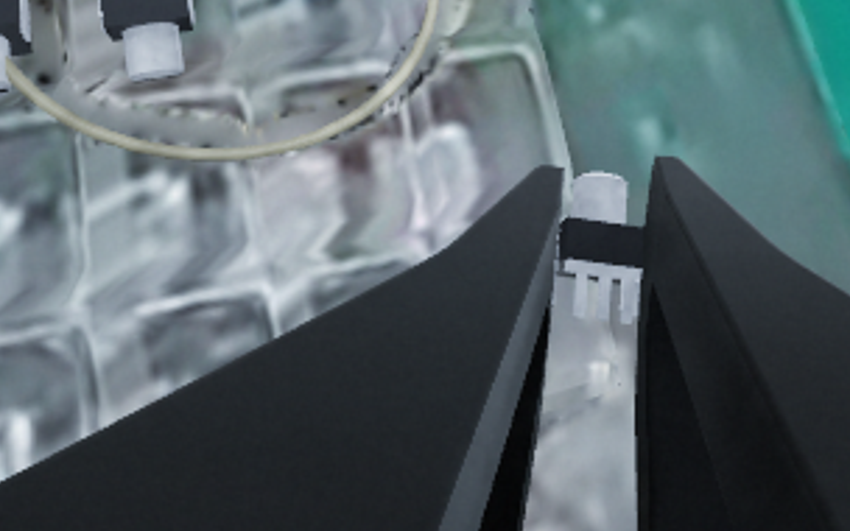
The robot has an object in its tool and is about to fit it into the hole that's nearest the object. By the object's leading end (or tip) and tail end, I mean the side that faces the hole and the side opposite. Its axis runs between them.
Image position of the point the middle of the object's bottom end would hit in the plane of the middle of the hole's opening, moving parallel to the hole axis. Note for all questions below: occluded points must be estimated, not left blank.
(564, 274)
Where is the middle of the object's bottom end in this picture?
(584, 259)
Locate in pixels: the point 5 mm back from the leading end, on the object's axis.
(596, 251)
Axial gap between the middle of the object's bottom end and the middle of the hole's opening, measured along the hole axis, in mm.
9 mm
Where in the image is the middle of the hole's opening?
(525, 304)
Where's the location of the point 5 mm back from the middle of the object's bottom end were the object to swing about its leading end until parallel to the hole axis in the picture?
(596, 250)
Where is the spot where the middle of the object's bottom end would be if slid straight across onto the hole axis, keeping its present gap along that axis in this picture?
(543, 291)
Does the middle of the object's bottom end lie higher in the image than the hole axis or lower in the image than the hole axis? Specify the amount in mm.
4 mm higher
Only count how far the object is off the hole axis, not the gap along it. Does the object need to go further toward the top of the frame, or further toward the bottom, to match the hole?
Further toward the bottom
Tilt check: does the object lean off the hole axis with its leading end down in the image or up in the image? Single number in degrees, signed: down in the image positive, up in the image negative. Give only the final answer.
-1
